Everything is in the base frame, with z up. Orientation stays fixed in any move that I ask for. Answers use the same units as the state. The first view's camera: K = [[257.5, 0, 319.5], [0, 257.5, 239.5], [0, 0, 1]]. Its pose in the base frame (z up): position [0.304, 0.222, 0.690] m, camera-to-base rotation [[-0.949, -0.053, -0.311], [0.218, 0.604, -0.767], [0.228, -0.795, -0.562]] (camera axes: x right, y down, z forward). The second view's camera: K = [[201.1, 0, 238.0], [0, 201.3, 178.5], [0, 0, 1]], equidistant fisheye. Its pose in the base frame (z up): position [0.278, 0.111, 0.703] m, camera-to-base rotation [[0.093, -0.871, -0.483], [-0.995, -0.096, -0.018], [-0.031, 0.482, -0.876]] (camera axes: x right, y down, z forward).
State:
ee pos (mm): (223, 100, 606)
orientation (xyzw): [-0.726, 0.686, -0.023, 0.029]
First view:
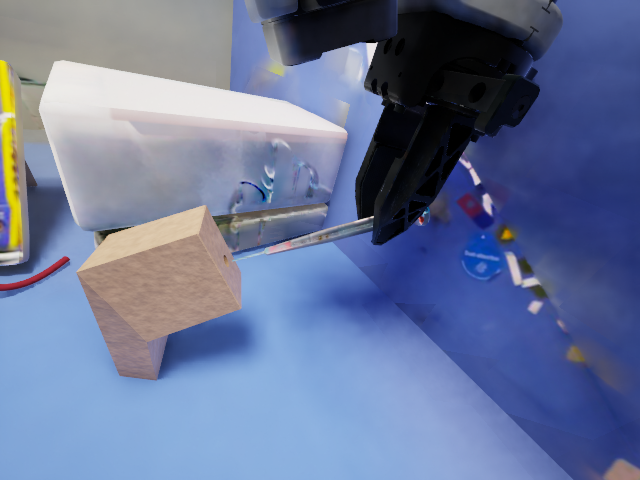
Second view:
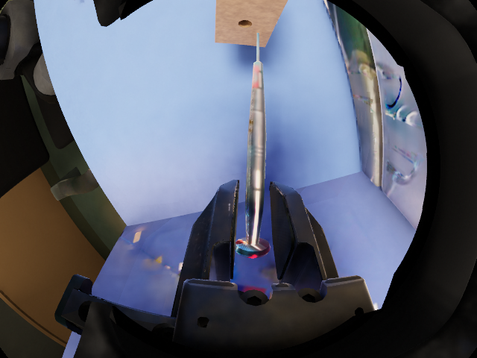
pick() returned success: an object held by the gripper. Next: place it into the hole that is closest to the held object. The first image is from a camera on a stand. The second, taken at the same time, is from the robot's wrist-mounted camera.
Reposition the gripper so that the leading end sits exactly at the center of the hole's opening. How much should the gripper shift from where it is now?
(3, 7, 6)
